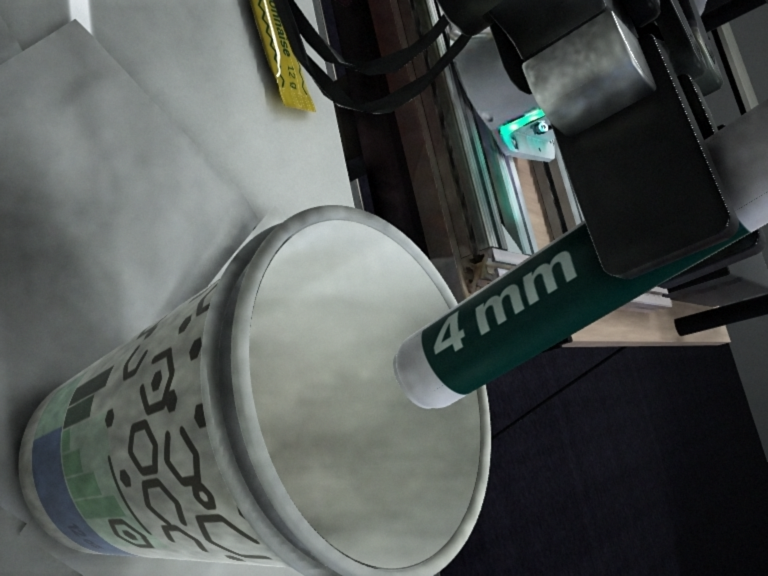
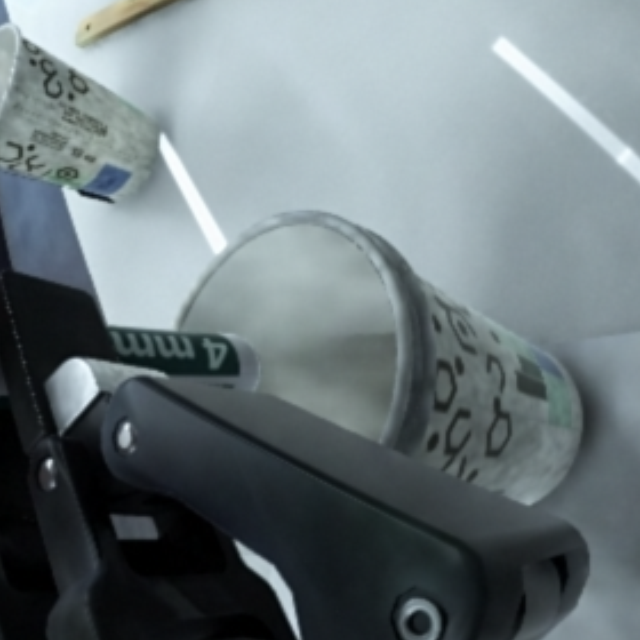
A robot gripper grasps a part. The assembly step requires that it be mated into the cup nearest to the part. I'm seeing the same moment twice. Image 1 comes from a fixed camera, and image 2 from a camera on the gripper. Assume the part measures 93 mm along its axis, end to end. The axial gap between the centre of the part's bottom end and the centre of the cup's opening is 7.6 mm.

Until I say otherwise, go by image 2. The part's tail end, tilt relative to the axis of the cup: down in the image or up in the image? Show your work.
Leading end at (237, 370)
30 mm back along its center line: (151, 368)
If it were straight, that would be at (139, 345)
The difference has a component of 19.4 px down in the image
At about 4.46 px/mm, that's 19.4 / 4.46 = 4.3 mm
Its tail end leans asin(4.3 / 30) = 8° that way, so its leading end points up in the image
=> down
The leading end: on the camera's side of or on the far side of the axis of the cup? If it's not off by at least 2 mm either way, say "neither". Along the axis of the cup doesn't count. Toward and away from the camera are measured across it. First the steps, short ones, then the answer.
Image 2: leading end at (237, 370), cup at (261, 377)
Image 1: leading end at (415, 378), cup at (388, 382)
Let g be the gap along the axis, d the offset away from image 2's camera, and s the offset downward in image 2
s ≈ -0.4 mm
In image 2 it looks 6.1 mm out along the axis: 0.73 g + 0.68 d = 6.1
In image 1 it looks 0.9 mm across the axis (down is positive): 0.85 d - 0.52 s = 0.9
Solving: g = 7.6 mm, d = 0.8 mm
=> neither
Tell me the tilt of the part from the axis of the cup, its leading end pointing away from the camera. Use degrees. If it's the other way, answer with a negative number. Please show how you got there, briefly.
Leading end at (237, 370)
30 mm back along its center line: (151, 368)
If it were straight, that would be at (139, 345)
The difference has a component of 14.1 px towards the camera
At about 2.58 px/mm, that's 14.1 / 2.58 = 5.5 mm
Its tail end leans asin(5.5 / 30) = 11° that way, so its leading end points away from the camera
=> 11
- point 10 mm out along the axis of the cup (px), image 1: (422, 372)
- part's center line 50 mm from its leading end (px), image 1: (602, 263)
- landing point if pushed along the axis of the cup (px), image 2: (260, 375)
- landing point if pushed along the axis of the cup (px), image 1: (390, 386)
